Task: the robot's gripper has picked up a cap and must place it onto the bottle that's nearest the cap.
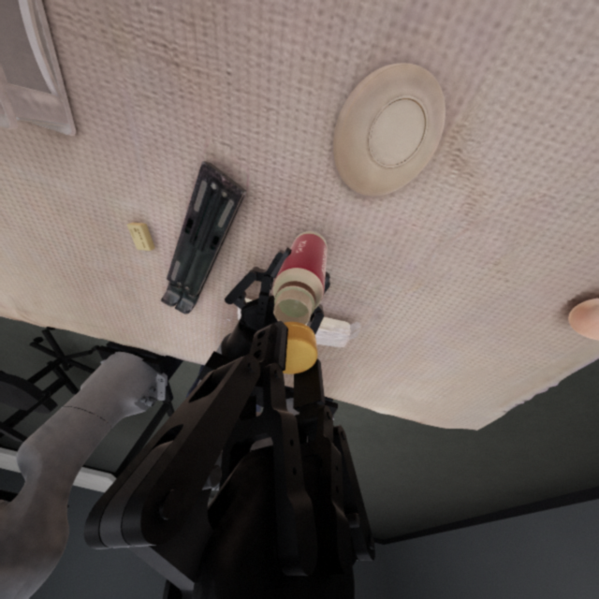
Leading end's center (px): [291, 340]
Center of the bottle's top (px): [292, 313]
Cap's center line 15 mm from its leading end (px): [291, 355]
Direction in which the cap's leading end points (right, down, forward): [-0.06, -0.56, 0.83]
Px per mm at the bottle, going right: 1.1
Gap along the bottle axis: 25 mm
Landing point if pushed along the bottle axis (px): [295, 320]

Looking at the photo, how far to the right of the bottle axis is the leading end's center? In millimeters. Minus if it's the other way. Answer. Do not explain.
4

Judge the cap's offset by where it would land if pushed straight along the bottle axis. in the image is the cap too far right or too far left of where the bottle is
too far right

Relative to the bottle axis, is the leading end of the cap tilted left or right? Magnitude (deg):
Left, 11°

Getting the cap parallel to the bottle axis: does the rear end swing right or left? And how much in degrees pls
Left, 11°

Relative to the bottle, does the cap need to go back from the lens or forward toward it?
Forward toward the lens, 7 mm.

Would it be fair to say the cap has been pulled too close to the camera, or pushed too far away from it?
pushed

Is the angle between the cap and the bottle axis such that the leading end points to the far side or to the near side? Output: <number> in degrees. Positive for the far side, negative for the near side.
2
